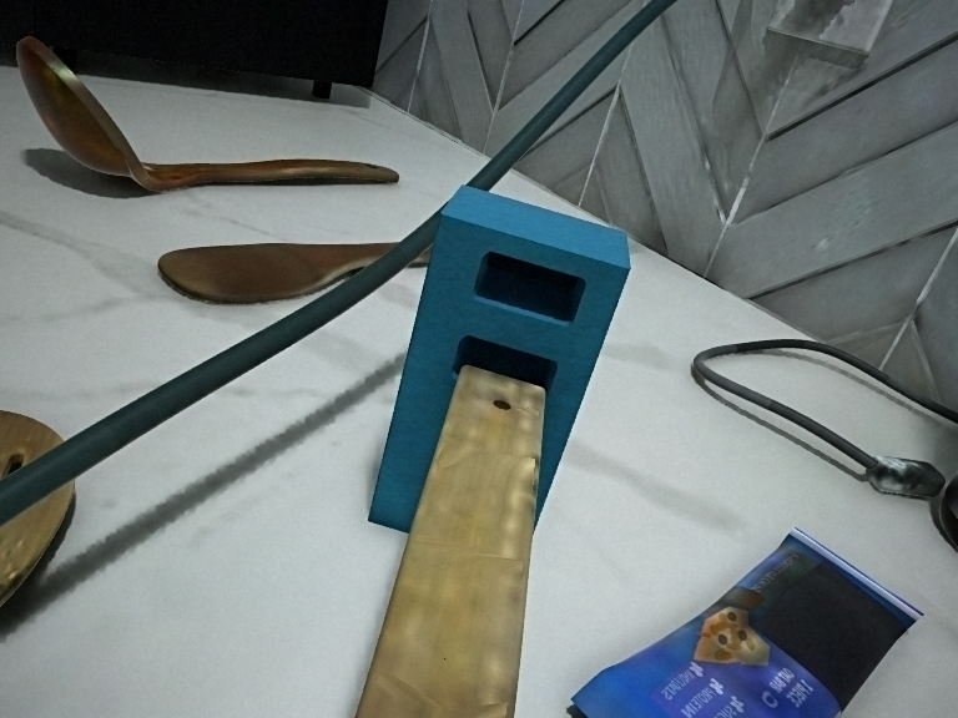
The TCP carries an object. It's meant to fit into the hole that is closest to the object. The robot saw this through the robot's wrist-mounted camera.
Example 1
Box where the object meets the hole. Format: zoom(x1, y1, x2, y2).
zoom(340, 220, 640, 520)
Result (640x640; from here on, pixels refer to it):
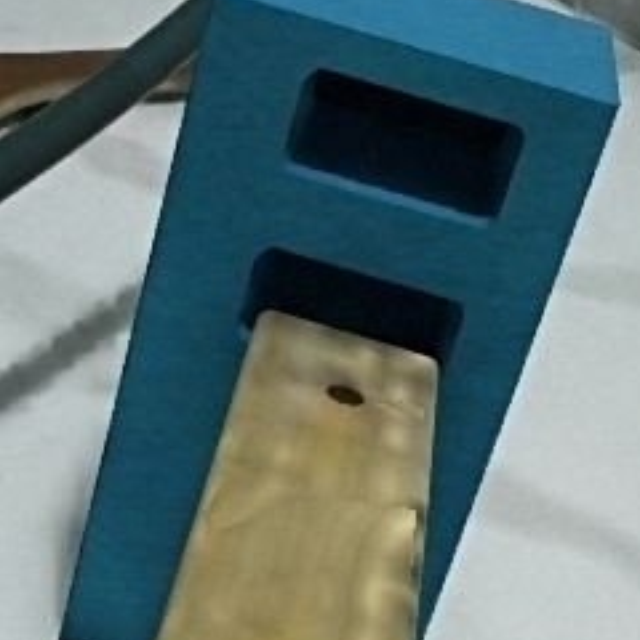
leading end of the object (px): (341, 360)
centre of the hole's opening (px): (348, 321)
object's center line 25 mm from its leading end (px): (321, 452)
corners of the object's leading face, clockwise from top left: (263, 302), (439, 355), (418, 417), (244, 366)
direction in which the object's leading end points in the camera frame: [0.12, -0.40, 0.91]
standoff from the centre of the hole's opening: 0.007 m
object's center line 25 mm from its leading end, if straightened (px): (316, 456)
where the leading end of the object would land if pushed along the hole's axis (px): (347, 336)
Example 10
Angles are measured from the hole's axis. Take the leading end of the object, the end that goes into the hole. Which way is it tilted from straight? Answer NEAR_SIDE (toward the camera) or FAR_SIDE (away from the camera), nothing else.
FAR_SIDE
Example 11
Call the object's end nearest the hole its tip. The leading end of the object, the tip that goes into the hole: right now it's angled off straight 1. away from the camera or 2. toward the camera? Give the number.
1
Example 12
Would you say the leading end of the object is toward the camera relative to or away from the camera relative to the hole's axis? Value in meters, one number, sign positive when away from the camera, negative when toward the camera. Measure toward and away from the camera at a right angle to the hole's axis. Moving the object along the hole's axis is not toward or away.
0.002
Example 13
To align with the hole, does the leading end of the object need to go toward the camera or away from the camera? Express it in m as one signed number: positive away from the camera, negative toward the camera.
-0.002
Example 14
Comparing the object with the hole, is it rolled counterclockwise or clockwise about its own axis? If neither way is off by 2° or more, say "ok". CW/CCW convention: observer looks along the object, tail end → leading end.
ok
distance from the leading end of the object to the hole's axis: 0.002 m
